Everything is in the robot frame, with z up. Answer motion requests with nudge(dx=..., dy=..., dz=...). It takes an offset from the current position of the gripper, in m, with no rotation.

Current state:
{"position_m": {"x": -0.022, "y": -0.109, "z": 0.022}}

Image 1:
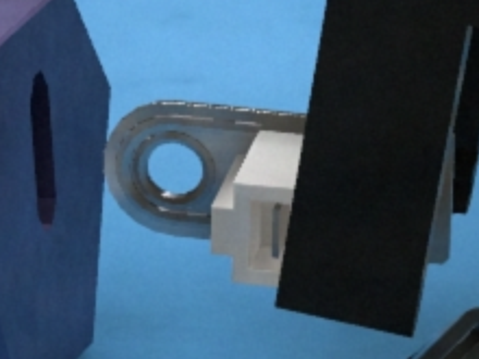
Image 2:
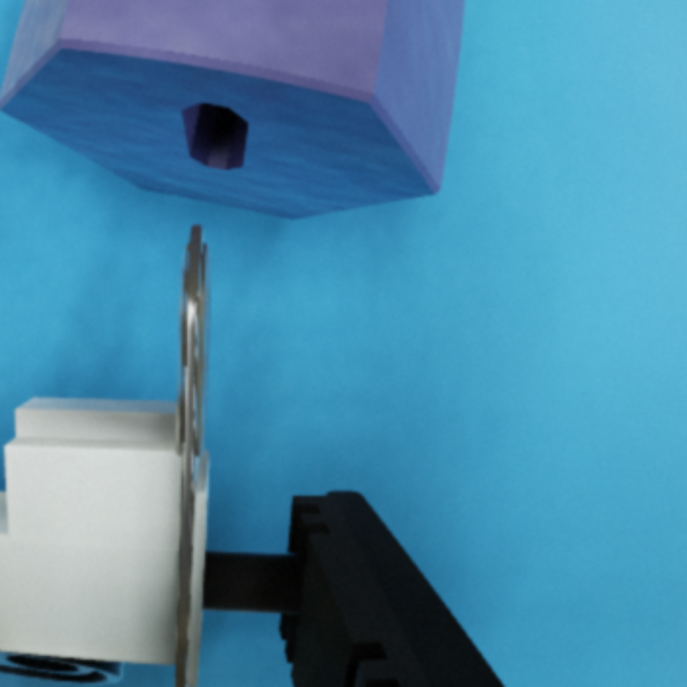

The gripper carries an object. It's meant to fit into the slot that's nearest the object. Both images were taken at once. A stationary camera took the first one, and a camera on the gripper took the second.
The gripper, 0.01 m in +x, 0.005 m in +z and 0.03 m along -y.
nudge(dx=0.010, dy=-0.030, dz=0.005)
